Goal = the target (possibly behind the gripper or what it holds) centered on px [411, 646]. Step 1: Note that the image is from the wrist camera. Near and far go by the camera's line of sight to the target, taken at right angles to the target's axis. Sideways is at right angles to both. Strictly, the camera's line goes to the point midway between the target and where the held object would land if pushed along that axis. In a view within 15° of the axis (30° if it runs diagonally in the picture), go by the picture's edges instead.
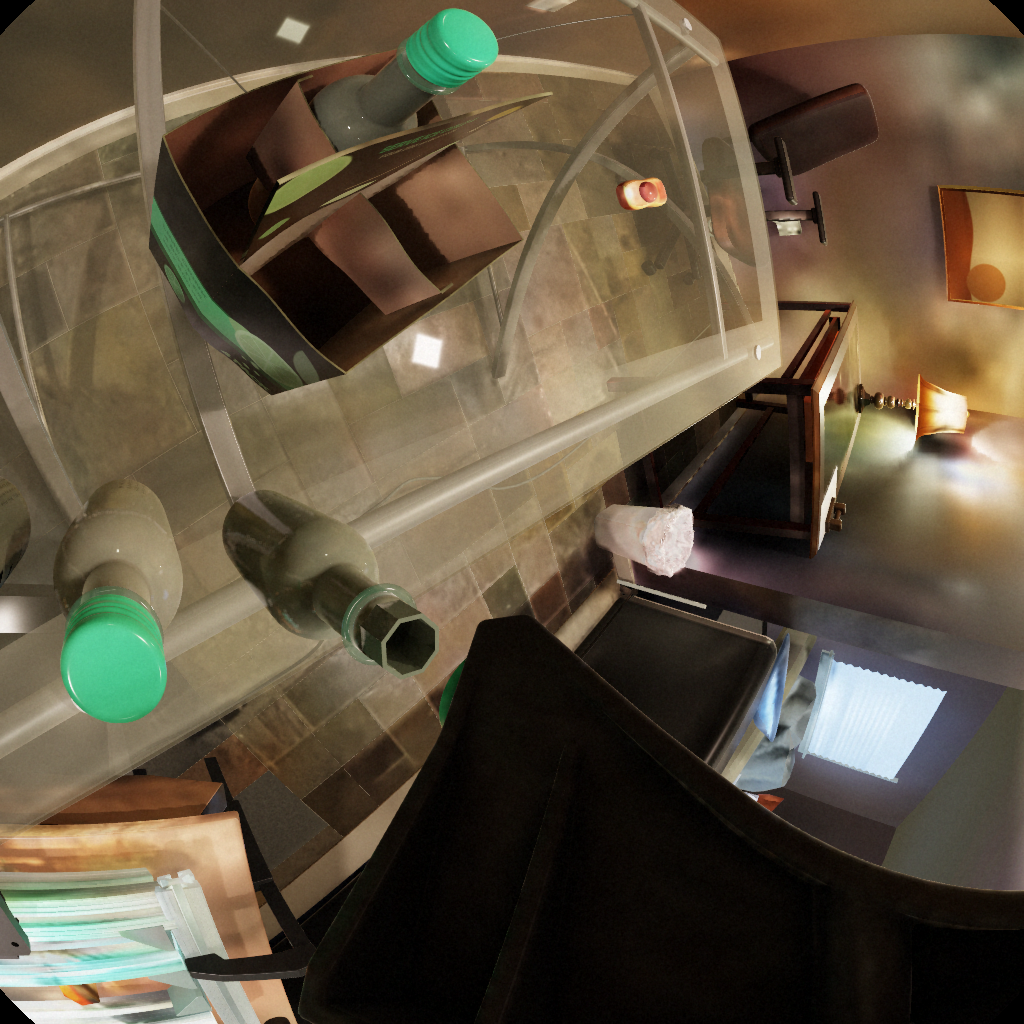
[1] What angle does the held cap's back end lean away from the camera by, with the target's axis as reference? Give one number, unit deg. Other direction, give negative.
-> 1
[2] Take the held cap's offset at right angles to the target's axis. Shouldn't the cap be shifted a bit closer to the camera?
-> No
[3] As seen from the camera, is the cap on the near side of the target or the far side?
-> near
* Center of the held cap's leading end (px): (484, 693)
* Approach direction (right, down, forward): [-0.69, -0.16, 0.71]
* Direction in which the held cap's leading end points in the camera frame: [-0.69, -0.19, 0.70]
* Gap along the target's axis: 33.6 mm
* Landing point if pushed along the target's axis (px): (405, 640)
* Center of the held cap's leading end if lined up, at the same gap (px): (490, 699)
